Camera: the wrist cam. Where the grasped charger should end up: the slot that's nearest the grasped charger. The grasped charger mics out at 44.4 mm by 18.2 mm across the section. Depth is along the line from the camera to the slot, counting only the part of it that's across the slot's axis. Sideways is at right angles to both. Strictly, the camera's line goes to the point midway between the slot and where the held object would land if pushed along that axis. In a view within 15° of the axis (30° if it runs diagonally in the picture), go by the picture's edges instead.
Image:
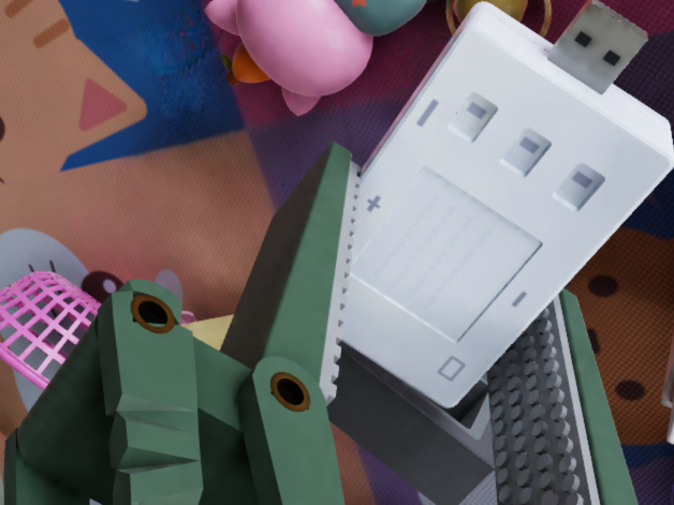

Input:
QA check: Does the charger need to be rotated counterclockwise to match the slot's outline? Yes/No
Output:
No
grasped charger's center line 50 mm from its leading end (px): (502, 167)
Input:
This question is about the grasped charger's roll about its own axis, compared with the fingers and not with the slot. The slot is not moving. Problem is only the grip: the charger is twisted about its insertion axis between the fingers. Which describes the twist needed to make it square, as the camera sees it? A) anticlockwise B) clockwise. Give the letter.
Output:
A
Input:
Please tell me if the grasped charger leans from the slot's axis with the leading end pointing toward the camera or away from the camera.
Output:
toward
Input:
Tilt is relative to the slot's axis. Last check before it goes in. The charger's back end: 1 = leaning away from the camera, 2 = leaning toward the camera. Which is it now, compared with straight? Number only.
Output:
1
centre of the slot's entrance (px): (406, 351)
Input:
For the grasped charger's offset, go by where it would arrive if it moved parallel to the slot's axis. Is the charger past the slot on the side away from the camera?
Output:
No
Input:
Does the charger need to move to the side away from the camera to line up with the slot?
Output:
Yes
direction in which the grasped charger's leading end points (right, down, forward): [-0.47, 0.72, 0.51]
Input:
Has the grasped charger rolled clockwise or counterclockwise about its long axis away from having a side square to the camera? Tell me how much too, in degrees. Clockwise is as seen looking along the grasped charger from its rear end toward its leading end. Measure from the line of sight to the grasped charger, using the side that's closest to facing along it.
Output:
counterclockwise, 10 deg
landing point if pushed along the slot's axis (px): (339, 376)
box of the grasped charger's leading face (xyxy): [276, 259, 460, 413]
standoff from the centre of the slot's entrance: 15.7 mm
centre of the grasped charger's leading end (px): (372, 333)
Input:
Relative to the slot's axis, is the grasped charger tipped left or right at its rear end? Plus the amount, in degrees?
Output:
right, 1 deg
